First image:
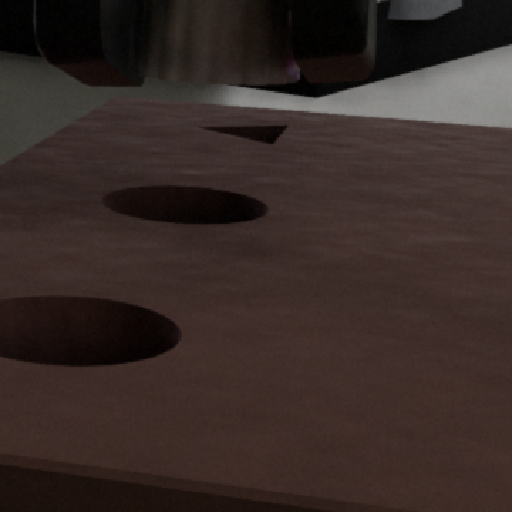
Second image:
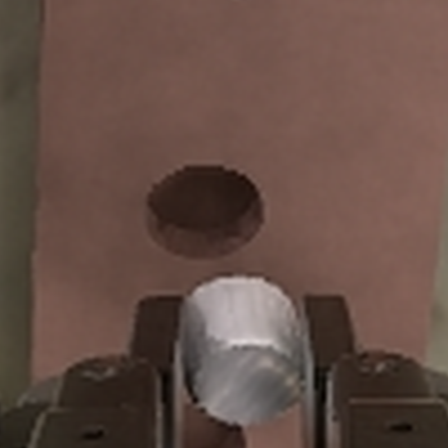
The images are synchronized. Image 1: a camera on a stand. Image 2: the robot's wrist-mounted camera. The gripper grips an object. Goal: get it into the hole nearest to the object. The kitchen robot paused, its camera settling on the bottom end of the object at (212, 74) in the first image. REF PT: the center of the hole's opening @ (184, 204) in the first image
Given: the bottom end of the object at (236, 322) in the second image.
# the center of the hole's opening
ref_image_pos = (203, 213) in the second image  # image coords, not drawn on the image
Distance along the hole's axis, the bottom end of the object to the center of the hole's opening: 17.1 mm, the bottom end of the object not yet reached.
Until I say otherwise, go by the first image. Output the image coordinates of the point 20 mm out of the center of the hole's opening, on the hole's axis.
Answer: (190, 32)
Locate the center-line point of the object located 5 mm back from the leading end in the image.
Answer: (214, 26)
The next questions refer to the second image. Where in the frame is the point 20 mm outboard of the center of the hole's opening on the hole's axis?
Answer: (211, 277)
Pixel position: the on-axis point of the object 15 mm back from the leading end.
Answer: (245, 379)
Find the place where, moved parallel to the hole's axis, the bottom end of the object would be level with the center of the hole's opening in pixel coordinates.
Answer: (227, 264)
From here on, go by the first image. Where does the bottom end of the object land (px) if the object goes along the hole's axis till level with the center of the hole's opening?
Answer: (205, 228)
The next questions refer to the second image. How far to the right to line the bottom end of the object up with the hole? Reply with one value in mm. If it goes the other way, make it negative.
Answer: -3
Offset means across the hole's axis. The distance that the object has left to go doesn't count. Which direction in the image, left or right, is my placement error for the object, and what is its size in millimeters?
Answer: Right, 3 mm
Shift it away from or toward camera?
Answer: Toward
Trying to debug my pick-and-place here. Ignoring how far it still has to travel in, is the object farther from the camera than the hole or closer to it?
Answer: Farther
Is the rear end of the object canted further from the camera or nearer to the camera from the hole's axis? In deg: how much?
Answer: nearer, 2 degrees
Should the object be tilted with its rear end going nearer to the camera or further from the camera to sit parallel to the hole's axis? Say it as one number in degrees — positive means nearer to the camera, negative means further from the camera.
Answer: -2
